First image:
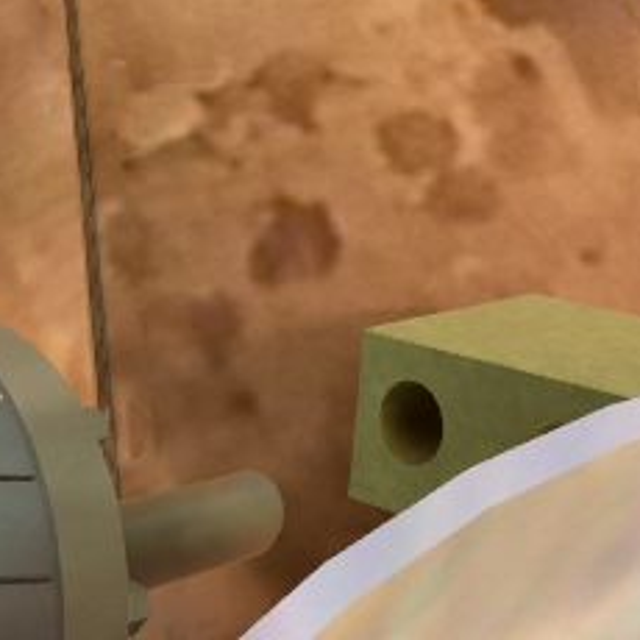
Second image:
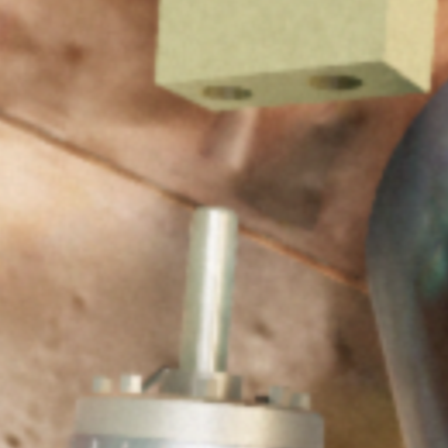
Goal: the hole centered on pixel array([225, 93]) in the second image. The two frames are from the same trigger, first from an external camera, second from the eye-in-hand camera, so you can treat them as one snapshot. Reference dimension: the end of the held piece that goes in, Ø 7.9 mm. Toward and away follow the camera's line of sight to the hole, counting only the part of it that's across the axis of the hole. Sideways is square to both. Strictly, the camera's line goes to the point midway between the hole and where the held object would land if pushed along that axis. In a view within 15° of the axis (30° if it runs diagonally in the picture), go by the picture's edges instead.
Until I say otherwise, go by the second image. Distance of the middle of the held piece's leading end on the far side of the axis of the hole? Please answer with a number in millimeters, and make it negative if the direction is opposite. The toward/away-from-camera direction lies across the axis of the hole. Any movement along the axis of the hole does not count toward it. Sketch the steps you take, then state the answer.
The second image: leading end at (215, 211), hole at (225, 93)
The first image: leading end at (258, 510), hole at (410, 422)
Let g be the gap along the axis, d the offset away from the second image's camera, and s the offset to the right in the second image
s ≈ -0.3 mm
In the second image it looks 19.5 mm out along the axis: 0.97 g + 0.25 d = 19.5
In the first image it looks 3.6 mm across the axis (down is positive): 0.56 d + 0.83 s = 3.6
Solving: g = 18.3 mm, d = 6.9 mm
=> 6.9
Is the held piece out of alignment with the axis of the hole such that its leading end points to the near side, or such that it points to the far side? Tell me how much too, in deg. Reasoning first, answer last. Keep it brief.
If it were straight, the held piece would be seen about 81° from end-on
It's seen about 77° from end-on
Its tail end leans 81 - 77 = 4° to the near side, so its leading end points to the far side
=> far side, 4°
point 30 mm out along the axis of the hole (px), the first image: (198, 489)
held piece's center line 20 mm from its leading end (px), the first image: (91, 556)
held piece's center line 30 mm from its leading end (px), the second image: (201, 385)
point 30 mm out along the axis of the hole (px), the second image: (212, 276)
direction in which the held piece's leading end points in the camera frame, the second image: [0.08, -1.00, 0.01]
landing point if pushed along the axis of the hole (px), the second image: (223, 103)
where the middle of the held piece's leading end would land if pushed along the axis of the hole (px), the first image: (380, 467)
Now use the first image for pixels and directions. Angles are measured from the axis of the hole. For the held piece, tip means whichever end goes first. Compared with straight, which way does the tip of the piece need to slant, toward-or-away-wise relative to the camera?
Toward the camera
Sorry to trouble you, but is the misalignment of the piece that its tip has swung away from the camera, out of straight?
Yes
